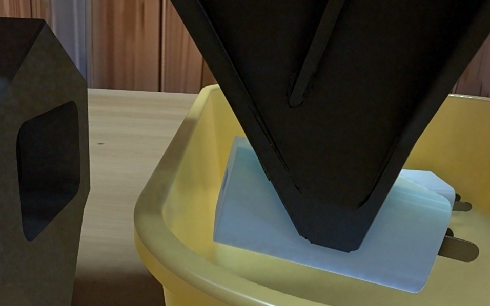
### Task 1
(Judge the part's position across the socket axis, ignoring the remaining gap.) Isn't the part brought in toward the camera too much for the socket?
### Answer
No
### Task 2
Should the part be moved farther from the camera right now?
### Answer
No
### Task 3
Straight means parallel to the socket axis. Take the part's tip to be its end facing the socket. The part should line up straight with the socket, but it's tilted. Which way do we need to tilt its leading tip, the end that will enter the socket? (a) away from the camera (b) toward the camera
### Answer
a
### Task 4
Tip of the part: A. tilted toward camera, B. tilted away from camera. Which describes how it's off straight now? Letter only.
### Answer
A
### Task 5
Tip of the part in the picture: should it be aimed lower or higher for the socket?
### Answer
lower
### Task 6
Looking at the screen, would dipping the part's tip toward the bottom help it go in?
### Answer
Yes
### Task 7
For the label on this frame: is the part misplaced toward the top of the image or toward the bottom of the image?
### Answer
Bottom
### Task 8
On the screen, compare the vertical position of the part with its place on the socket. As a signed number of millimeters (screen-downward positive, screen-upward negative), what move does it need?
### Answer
-2 mm
